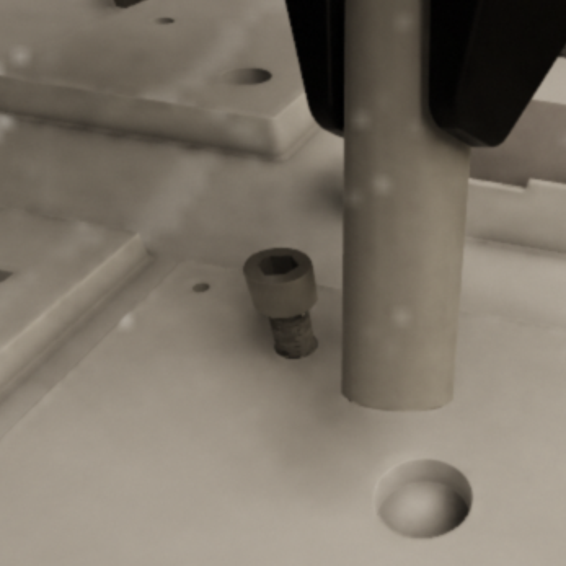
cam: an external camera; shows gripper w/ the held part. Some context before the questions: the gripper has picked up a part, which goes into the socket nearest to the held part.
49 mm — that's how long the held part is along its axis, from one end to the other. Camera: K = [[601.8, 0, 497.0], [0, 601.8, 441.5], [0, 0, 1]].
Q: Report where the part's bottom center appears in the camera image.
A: [398, 396]

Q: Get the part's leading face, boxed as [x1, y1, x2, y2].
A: [341, 383, 452, 412]

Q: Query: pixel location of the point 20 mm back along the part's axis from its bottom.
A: [403, 254]

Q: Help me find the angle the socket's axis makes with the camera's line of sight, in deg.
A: 36

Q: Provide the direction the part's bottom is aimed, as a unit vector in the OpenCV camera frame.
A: [-0.09, 0.94, 0.32]

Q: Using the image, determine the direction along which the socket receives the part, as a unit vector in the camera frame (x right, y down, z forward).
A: [-0.07, 0.66, 0.75]

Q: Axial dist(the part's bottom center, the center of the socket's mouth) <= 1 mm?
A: no

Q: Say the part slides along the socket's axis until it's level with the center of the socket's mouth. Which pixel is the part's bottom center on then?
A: [404, 494]

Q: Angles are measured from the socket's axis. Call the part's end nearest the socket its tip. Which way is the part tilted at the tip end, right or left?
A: Left

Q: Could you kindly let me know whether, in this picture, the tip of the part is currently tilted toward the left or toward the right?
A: The tip is tilted toward the left.

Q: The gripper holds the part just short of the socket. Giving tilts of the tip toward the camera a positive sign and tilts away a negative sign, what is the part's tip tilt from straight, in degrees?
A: +29°

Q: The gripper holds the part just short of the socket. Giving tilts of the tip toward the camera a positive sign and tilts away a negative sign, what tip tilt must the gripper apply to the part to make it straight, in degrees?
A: -29°

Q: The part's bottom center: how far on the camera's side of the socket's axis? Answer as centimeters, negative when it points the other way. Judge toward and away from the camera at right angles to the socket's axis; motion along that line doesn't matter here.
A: -0.05

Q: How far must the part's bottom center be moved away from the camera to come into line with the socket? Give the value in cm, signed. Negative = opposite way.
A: -0.05

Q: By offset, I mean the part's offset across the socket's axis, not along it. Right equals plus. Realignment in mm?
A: 3.2 mm

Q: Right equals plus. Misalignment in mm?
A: -3.2 mm
